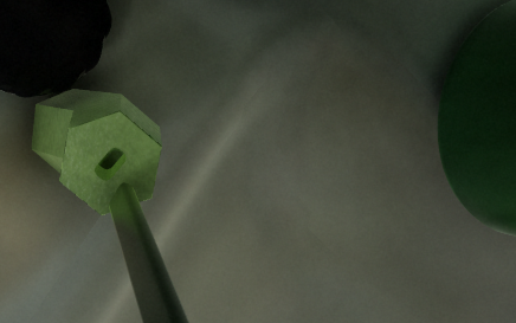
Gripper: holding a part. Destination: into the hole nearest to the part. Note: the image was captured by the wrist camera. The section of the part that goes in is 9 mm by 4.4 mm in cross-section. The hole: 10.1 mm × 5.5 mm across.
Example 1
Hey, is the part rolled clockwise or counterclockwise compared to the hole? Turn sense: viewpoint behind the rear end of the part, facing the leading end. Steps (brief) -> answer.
Across its leading end, its midline runs from (113, 209) to (128, 183)
Matched to the hole, that would run from (110, 208) to (130, 184)
So it's rolled about 11° counterclockwise
=> Counterclockwise
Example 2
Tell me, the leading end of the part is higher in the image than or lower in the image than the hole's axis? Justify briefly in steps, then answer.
Leading end at (120, 196), hole at (110, 164)
Gap along the axis ≈ 3.2 mm
Pushed straight in, it lands at (120, 193)
Its miss has a component of 29.7 px down in the image
Scale that way ≈ 3.39 px/mm
Offset = 29.7 / 3.39 = 8.8 mm
=> Lower
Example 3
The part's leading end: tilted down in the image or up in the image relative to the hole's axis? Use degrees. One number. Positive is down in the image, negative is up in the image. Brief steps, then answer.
Leading end at (120, 196)
50 mm back along its center line: (137, 243)
If it were straight, that would be at (118, 248)
The difference has a component of 4.1 px up in the image
At about 3.97 px/mm, that's 4.1 / 3.97 = 1.0 mm
Its rear end leans asin(1.0 / 50) = 1° that way, so its leading end points down in the image
=> +1
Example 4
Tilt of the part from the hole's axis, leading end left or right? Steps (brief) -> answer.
Leading end at (120, 196)
50 mm back along its center line: (137, 243)
If it were straight, that would be at (118, 248)
The difference has a component of 19.0 px right
At about 4.17 px/mm, that's 19.0 / 4.17 = 4.6 mm
Its rear end leans asin(4.6 / 50) = 5° that way, so its leading end points left
=> Left
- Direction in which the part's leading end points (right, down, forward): [-0.16, -0.30, 0.94]
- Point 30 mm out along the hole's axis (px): (107, 189)
